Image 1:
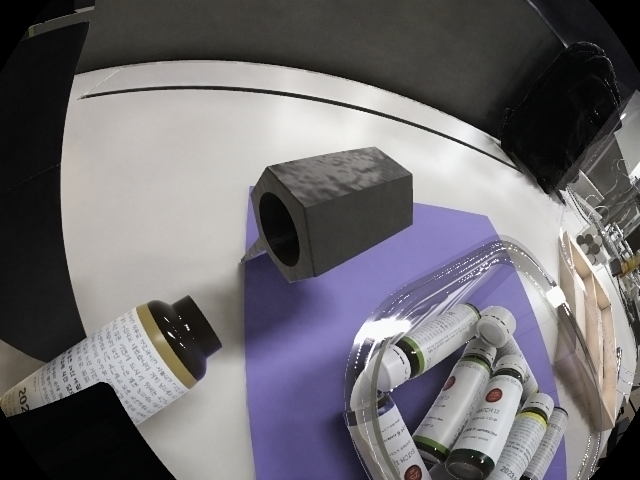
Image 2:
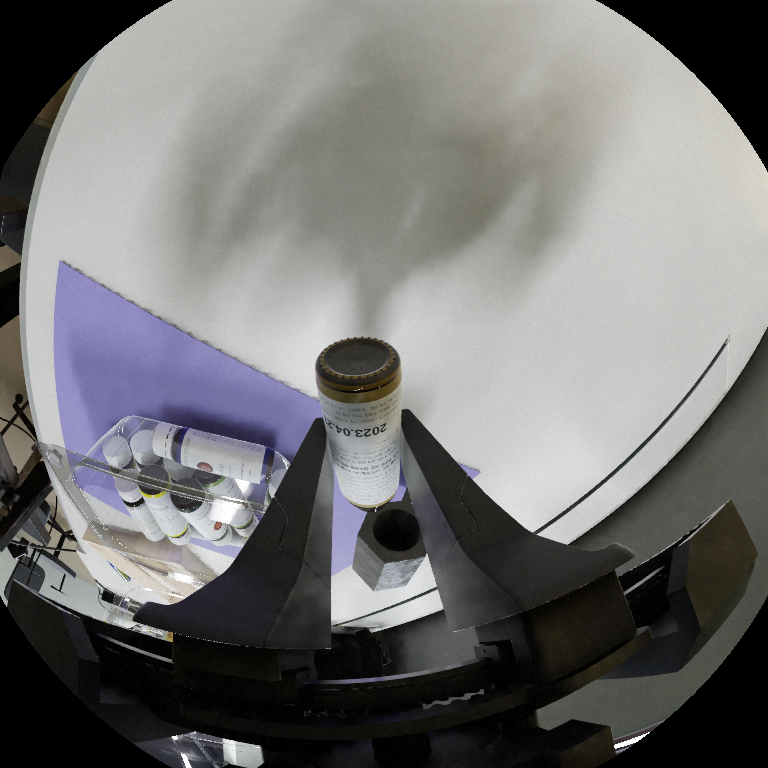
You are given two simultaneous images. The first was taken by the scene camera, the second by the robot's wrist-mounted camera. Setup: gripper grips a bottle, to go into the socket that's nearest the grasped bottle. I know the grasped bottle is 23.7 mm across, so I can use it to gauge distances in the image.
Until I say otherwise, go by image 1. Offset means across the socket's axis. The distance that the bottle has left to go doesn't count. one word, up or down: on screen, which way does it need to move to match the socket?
up
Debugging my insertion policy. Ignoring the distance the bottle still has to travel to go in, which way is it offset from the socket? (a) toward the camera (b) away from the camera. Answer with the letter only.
a
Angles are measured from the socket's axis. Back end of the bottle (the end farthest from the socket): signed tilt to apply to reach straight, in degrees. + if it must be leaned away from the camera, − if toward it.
7.4°
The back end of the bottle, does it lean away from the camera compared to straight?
No
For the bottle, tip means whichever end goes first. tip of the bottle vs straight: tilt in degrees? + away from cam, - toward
+7.4°
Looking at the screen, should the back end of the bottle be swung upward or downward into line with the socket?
upward
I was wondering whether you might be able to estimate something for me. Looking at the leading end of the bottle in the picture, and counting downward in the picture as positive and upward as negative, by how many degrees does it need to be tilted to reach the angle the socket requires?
+7.1°
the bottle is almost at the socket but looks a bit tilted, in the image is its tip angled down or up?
its tip is angled up.
